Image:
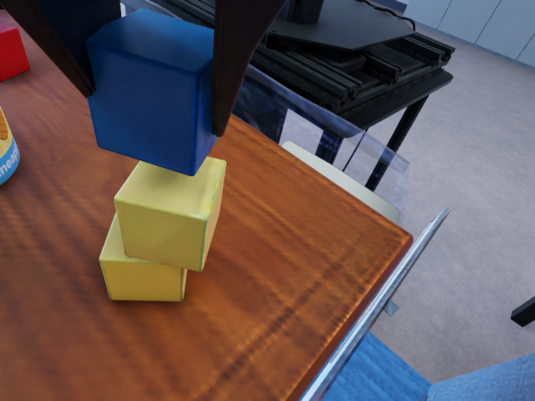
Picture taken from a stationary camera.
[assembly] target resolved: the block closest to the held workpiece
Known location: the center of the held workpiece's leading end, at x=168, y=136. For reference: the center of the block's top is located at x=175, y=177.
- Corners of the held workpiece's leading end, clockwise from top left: x=95, y=148, x=149, y=101, x=228, y=126, x=193, y=178
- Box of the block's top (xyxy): [111, 142, 227, 219]
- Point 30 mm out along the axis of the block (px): x=175, y=93
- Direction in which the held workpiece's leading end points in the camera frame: [-0.19, 0.70, 0.69]
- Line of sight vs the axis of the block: 48.9°
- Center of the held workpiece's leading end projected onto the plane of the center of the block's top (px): x=169, y=170
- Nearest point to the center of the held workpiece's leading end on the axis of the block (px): x=175, y=142

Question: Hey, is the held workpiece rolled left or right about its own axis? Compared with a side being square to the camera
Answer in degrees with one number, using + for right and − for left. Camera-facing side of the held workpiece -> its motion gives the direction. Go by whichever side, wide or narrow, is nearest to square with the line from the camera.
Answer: -26.8

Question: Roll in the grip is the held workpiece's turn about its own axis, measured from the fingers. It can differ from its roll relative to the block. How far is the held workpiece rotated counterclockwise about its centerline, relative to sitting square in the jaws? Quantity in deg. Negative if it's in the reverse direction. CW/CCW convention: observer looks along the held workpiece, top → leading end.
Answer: -12.1

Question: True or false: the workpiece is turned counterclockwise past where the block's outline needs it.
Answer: False

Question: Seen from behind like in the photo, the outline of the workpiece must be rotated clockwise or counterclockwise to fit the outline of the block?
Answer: counterclockwise

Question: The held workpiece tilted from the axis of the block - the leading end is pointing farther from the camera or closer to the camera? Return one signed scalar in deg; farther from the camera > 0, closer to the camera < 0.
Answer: 0.9

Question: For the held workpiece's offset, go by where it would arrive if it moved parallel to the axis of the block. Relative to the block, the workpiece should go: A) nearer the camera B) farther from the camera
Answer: A

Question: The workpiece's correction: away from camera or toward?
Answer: Toward the camera.
